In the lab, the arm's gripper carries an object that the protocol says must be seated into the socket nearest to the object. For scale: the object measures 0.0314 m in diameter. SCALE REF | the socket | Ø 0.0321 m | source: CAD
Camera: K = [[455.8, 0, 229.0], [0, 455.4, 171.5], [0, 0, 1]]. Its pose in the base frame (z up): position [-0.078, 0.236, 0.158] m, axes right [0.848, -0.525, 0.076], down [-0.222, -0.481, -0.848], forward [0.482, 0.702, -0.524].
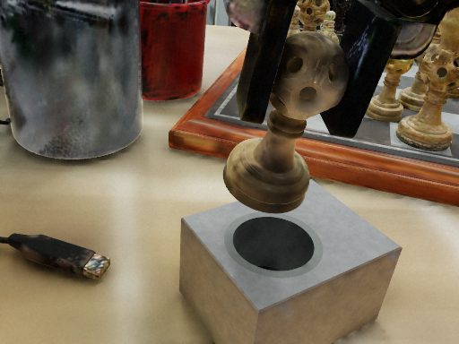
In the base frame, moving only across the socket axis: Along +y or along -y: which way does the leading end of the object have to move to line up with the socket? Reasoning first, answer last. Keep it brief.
Move right ≈ 6.8 mm, along [0.75, -0.66, 0.00]
Move to the far side ≈ -1.9 mm, along [0.66, 0.75, 0.00]
y: 6.8 × -0.66 + -1.9 × 0.75 = -5.9 mm
=> -y
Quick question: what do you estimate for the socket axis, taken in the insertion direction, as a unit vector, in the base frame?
[0.00, 0.00, -1.00]
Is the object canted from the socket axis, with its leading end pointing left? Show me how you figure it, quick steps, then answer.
Leading end at (264, 182)
50 mm back along its center line: (309, 63)
If it were straight, that would be at (282, 48)
The difference has a component of 28.5 px right
At about 3.31 px/mm, that's 28.5 / 3.31 = 8.6 mm
Its upper end leans asin(8.6 / 50) = 10° that way, so its leading end points left
=> yes
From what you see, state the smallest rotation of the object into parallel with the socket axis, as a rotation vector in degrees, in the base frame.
[-13, -2, 0]
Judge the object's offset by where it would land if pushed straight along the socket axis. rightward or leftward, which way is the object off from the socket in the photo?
leftward
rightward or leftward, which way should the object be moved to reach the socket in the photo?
rightward
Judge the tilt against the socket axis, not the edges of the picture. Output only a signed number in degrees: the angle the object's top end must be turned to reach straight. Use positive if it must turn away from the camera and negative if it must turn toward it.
9
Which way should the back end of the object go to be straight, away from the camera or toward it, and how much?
Away from the camera, 9 degrees.
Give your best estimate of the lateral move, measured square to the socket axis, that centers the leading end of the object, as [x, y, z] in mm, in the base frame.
[3.9, -5.9, 0.0]
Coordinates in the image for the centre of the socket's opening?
(273, 241)
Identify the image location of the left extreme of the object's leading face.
(223, 170)
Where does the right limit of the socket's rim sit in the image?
(314, 248)
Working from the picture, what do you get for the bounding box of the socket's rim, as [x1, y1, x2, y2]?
[232, 216, 314, 270]
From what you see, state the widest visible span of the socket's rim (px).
82
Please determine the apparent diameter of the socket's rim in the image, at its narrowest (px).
53
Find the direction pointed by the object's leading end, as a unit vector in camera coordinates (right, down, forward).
[-0.22, 0.72, 0.66]
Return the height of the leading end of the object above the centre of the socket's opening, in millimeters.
25.5
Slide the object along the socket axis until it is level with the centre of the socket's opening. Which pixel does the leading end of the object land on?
(256, 235)
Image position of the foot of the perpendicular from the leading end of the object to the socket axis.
(282, 188)
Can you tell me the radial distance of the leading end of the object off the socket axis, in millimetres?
7.1
